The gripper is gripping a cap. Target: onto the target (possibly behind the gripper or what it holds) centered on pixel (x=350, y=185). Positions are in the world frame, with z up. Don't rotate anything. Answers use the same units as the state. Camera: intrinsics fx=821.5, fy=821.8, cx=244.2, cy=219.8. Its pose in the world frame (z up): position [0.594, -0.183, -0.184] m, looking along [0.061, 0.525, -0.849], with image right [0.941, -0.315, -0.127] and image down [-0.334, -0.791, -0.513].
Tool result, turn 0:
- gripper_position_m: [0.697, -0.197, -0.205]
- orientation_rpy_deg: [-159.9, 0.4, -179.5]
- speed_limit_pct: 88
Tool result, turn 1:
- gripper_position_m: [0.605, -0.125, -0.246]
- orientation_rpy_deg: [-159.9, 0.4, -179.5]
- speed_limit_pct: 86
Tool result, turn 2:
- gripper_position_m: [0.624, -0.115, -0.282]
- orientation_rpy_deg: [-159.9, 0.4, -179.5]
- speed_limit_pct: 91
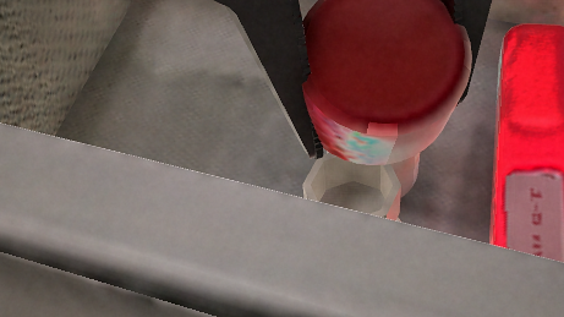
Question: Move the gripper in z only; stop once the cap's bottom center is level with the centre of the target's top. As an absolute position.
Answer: [0.624, -0.115, -0.316]
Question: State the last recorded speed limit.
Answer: 91%
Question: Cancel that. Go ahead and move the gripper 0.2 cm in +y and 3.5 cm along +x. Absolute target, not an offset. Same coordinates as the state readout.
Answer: [0.659, -0.113, -0.282]
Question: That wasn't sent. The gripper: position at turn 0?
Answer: [0.697, -0.197, -0.205]
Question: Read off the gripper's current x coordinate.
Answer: 0.624
